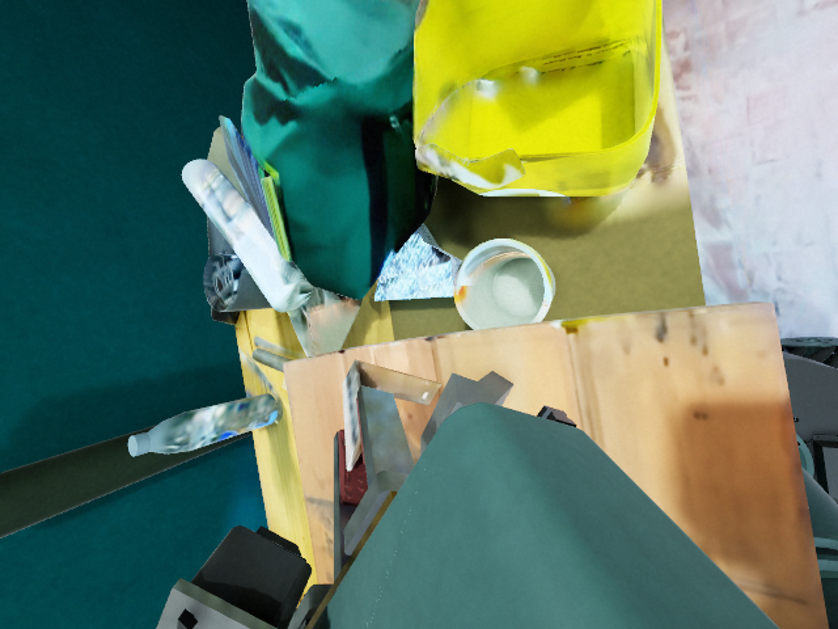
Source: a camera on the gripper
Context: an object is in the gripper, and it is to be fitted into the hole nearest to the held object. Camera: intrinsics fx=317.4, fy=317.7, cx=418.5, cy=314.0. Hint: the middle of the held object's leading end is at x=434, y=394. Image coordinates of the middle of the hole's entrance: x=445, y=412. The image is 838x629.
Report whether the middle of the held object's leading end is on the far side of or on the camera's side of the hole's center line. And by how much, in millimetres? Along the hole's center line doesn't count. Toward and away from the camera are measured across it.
Can't tell exactly from this view: probably between 0.0 mm and 13.0 mm to the far side. A closer look or another angle would help.

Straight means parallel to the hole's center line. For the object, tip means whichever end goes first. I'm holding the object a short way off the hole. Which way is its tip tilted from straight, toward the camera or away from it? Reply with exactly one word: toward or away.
away

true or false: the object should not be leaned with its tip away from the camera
true

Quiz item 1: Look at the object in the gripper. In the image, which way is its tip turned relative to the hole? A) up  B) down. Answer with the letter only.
A

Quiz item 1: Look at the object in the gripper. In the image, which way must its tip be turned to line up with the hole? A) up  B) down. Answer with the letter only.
B

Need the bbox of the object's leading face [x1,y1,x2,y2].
[427, 382, 441, 406]

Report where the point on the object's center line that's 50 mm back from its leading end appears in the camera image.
x=368, y=375

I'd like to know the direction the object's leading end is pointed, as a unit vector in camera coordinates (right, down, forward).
[0.85, 0.33, 0.40]

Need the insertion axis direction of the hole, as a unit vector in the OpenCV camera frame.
[0.93, 0.35, 0.11]

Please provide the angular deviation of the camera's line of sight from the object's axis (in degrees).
59 degrees

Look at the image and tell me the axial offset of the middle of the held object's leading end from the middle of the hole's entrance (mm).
9.6 mm

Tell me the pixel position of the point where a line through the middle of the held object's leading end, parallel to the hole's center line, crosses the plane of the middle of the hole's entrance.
x=447, y=399

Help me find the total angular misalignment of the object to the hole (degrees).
17 degrees
